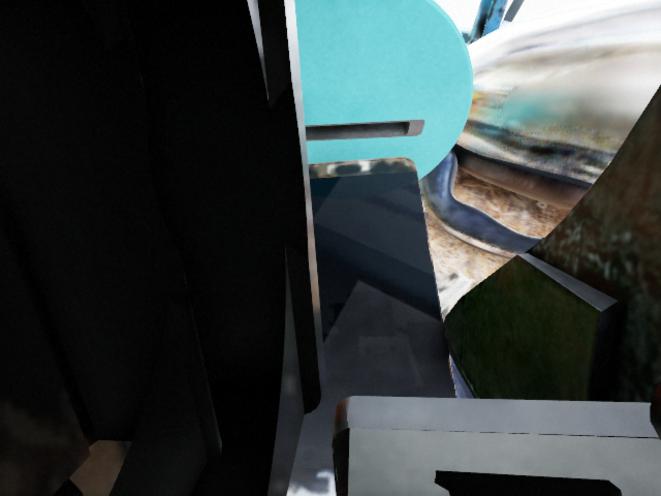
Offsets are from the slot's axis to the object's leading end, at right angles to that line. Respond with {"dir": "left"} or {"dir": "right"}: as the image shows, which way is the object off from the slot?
{"dir": "right"}

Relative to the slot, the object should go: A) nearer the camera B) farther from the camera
A

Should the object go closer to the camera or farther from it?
Closer

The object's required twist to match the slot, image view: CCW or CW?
CW

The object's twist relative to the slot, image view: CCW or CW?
CCW
